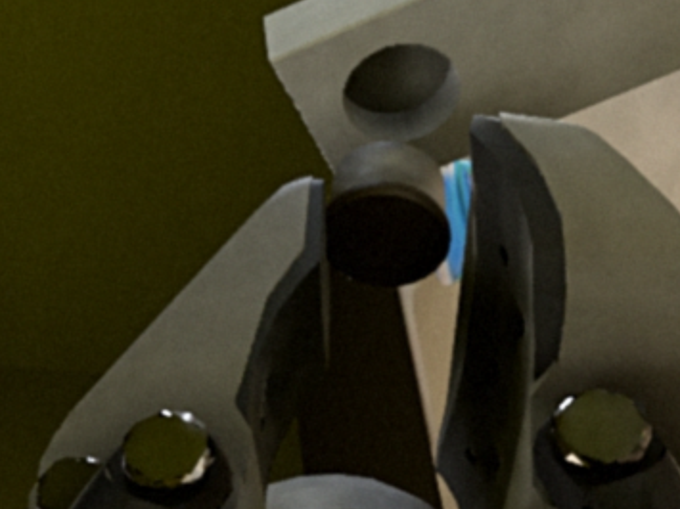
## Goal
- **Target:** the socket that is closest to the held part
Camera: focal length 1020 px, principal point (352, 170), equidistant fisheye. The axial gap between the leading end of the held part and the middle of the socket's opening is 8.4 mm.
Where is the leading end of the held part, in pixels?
(388, 186)
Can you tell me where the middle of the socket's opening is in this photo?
(402, 94)
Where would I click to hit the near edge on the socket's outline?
(389, 45)
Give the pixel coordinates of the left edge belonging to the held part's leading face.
(334, 195)
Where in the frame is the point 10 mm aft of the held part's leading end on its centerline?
(384, 237)
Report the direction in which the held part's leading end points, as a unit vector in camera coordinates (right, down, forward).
[0.07, -0.61, 0.79]
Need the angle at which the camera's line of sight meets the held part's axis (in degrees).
38.9
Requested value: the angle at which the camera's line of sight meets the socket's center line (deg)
36.5
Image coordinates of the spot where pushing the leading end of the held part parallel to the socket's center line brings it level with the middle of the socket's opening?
(378, 147)
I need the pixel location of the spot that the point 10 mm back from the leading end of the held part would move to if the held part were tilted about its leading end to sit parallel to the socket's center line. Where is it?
(401, 238)
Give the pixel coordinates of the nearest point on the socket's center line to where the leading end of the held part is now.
(413, 132)
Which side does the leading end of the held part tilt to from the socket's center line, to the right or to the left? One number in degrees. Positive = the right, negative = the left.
11.3
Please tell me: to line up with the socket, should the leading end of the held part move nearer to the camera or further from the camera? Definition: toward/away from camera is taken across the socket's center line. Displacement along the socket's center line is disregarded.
Nearer
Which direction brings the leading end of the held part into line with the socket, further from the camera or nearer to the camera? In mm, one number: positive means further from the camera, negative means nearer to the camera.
-7.8
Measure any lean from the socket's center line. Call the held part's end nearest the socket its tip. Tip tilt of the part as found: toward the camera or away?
As found, the tip is tilted 4.3° away from the camera.
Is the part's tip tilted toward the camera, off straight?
No.
